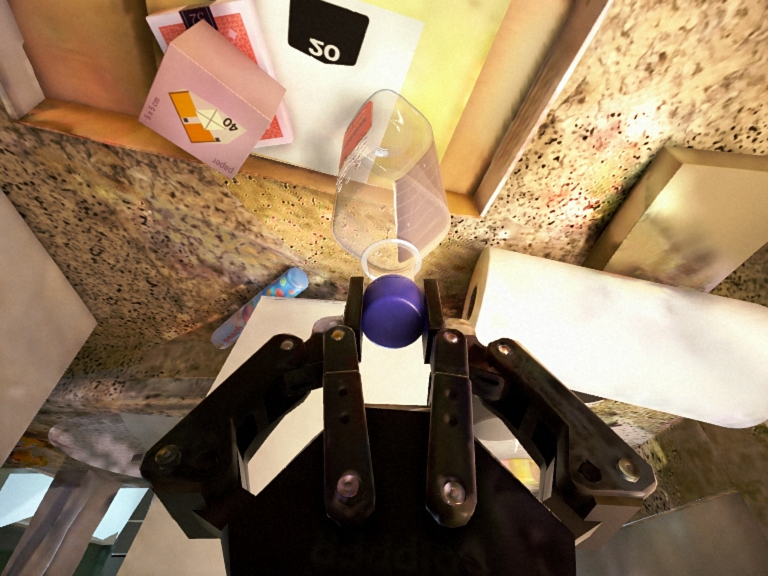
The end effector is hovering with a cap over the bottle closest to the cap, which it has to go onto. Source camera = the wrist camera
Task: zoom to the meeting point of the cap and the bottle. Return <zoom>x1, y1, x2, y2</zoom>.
<zoom>330, 240, 460, 370</zoom>
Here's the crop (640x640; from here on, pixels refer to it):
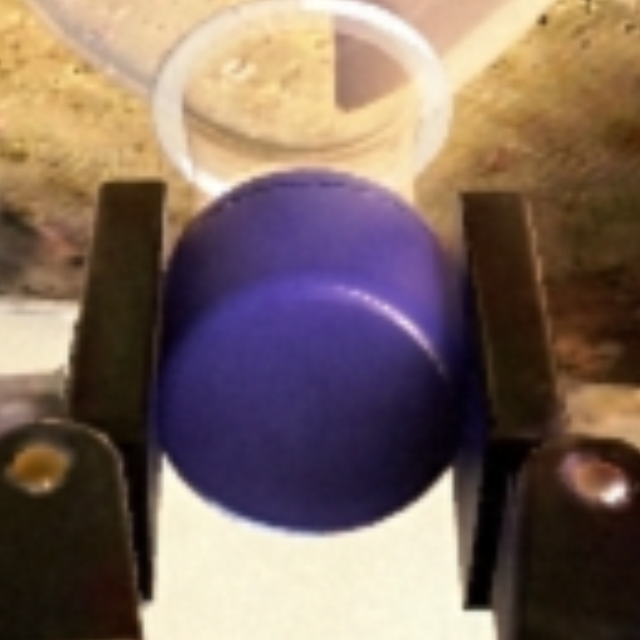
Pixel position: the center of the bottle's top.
(304, 236)
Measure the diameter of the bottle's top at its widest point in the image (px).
222
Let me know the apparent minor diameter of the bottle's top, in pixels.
146
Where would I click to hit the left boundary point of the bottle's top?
(192, 240)
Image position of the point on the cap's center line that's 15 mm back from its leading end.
(310, 377)
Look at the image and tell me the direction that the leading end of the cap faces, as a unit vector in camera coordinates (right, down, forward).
[0.01, -0.49, 0.87]
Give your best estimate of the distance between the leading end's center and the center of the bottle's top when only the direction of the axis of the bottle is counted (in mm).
8.3
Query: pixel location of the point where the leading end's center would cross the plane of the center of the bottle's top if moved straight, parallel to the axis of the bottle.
(307, 231)
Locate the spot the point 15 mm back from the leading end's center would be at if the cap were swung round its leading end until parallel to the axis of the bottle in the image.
(312, 415)
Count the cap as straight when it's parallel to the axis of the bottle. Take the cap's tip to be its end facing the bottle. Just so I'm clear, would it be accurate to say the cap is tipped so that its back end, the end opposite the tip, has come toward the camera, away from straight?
Yes
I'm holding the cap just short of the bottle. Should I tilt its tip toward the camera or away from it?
Toward the camera.
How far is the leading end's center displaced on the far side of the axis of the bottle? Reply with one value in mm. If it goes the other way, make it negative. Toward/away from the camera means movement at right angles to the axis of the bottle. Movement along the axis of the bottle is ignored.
-0.8
